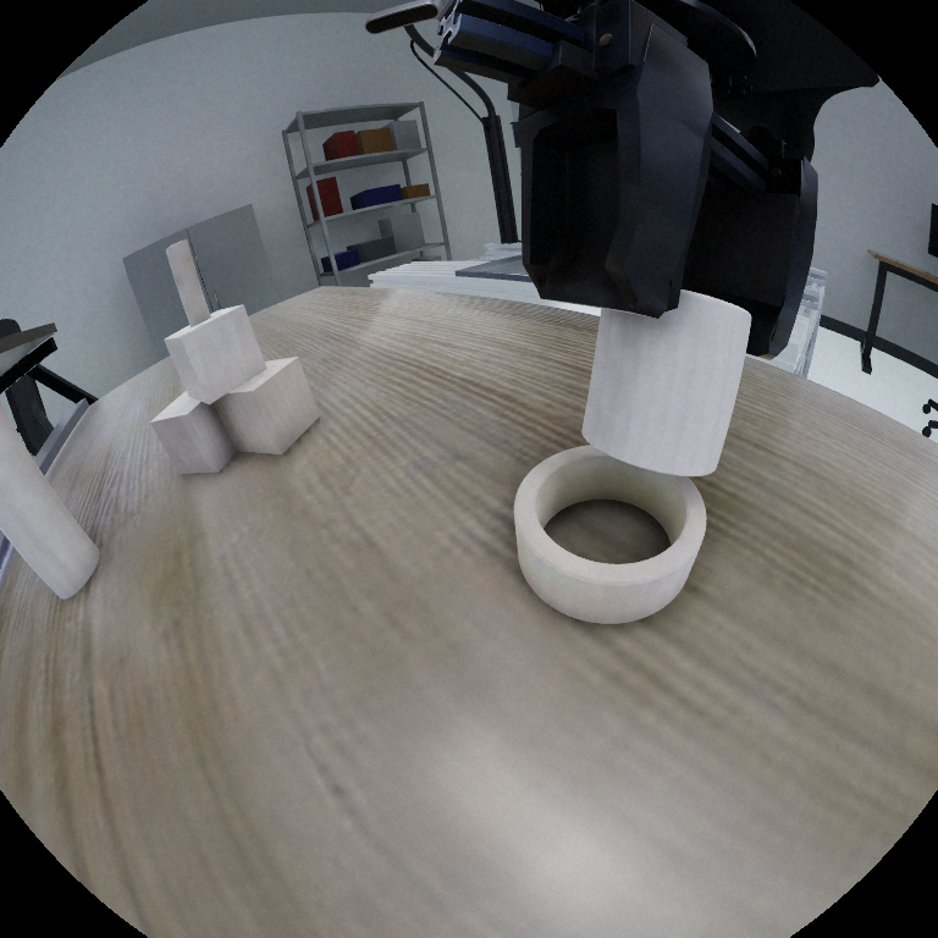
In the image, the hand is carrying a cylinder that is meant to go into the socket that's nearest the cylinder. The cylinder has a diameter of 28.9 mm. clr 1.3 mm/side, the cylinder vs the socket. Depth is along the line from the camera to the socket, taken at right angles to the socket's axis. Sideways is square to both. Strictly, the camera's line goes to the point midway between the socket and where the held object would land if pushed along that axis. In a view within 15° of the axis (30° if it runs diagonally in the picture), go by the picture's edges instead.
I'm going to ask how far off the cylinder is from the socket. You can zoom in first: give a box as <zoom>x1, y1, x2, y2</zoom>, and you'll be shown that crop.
<zoom>400, 220, 830, 650</zoom>
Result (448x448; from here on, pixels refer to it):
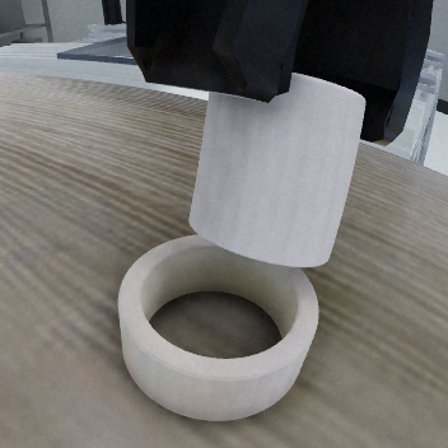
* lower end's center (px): [259, 235]
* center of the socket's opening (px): [220, 292]
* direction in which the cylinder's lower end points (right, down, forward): [-0.08, 0.91, 0.41]
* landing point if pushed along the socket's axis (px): [253, 273]
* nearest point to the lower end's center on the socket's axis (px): [224, 254]
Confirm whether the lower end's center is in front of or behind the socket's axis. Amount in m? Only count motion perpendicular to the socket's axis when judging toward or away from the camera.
behind, 0.0073 m
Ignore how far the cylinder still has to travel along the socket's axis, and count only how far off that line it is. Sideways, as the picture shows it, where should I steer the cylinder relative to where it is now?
Further left
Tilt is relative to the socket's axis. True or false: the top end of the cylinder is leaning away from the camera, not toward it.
True
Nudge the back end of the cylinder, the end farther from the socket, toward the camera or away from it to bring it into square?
Toward the camera
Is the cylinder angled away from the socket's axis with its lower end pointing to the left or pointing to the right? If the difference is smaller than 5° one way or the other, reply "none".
left
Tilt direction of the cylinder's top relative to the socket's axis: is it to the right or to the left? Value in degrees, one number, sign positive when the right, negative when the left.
6.4
